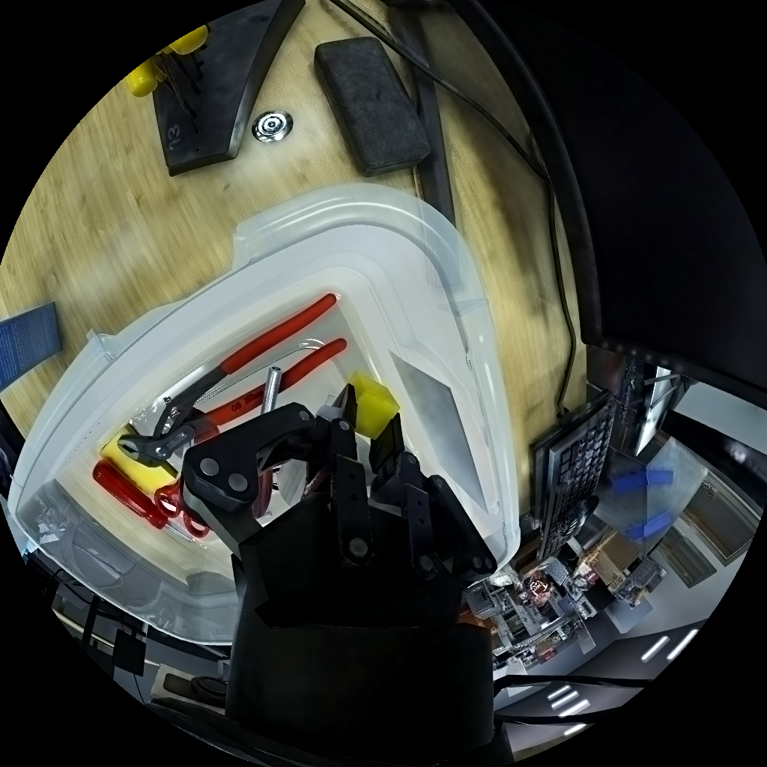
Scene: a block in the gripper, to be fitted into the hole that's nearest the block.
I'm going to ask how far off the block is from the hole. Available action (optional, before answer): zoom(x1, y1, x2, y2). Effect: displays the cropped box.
zoom(290, 360, 440, 510)
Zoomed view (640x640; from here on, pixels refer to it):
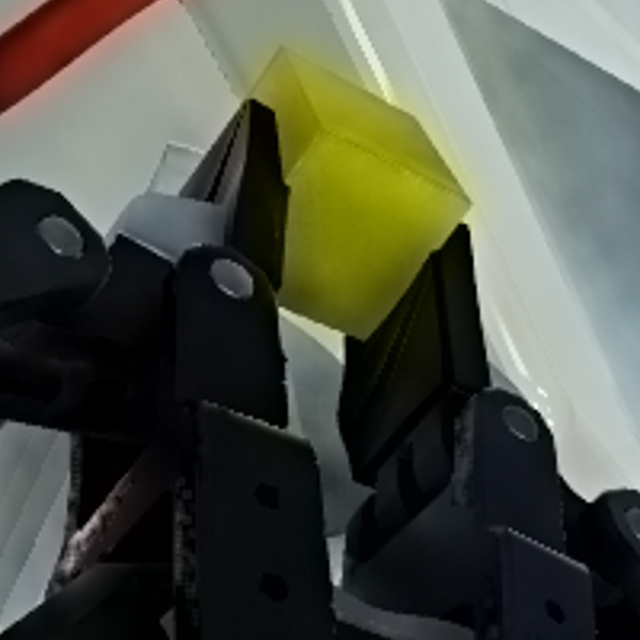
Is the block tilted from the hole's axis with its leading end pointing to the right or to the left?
Left
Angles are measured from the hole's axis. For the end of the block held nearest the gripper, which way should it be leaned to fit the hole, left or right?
left
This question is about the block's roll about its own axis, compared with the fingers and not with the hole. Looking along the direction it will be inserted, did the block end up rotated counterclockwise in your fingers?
Yes
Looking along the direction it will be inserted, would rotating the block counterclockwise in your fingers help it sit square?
No
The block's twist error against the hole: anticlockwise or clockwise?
The twist error is anticlockwise.
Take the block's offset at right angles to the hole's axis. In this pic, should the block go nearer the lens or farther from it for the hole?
Nearer
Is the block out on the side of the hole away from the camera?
Yes
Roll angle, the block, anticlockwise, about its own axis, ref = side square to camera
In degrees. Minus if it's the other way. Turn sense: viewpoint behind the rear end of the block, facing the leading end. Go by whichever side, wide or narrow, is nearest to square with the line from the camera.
29
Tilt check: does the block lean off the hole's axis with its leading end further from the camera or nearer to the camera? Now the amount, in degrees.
Nearer, 3°
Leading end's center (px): (275, 261)
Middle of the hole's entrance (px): (216, 384)
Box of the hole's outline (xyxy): [130, 303, 309, 470]
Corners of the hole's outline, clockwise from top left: (131, 303), (288, 358), (309, 470), (130, 415)
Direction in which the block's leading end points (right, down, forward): [-0.57, 0.79, 0.22]
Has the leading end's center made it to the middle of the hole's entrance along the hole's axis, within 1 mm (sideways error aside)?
No
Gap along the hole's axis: 18.1 mm
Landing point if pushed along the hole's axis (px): (222, 357)
